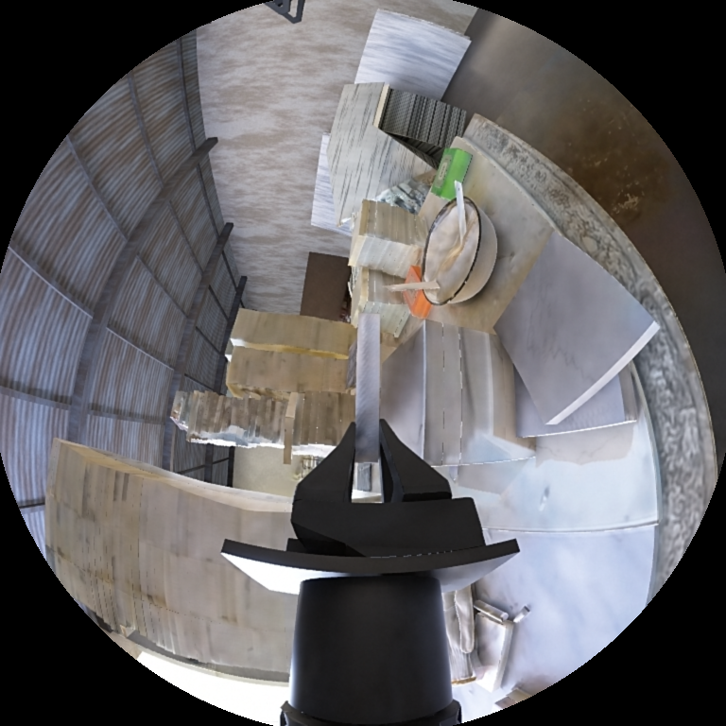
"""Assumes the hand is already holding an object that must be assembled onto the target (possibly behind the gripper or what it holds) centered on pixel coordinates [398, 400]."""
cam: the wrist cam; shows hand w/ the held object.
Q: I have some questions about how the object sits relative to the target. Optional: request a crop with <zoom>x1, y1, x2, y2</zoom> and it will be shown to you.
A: <zoom>260, 240, 570, 550</zoom>
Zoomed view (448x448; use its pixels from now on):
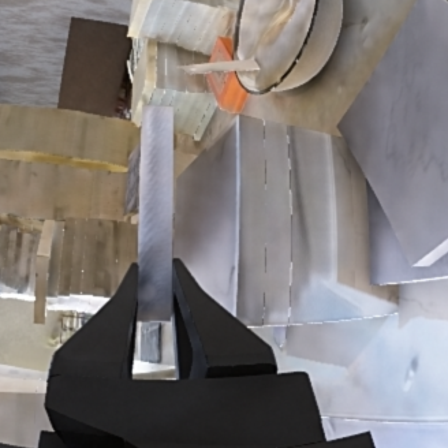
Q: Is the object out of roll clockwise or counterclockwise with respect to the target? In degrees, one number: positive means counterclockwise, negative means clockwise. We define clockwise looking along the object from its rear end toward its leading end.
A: -3.5
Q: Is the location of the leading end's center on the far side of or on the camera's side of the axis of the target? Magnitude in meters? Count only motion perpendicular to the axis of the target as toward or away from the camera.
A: Hard to tell from this view: probably between 0.0050 m to the camera's side and 0.0050 m to the far side. A closer look or another angle would help.
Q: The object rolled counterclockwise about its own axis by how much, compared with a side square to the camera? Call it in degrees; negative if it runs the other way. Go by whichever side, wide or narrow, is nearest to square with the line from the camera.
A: 7.4
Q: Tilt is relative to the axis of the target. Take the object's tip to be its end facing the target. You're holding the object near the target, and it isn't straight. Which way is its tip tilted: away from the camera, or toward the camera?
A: toward
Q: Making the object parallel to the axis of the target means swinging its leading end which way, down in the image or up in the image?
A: Down
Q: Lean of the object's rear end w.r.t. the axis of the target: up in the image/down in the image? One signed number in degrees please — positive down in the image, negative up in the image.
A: 4.3
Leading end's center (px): (165, 220)
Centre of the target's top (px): (199, 232)
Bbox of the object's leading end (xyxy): [159, 101, 173, 321]
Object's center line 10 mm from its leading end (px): (147, 220)
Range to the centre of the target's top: 21.9 cm
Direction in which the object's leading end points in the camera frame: [1.00, 0.03, 0.02]
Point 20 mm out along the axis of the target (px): (167, 229)
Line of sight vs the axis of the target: 69.6 deg
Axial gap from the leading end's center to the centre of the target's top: 0.0214 m
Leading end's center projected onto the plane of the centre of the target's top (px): (200, 224)
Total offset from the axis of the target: 0.0047 m
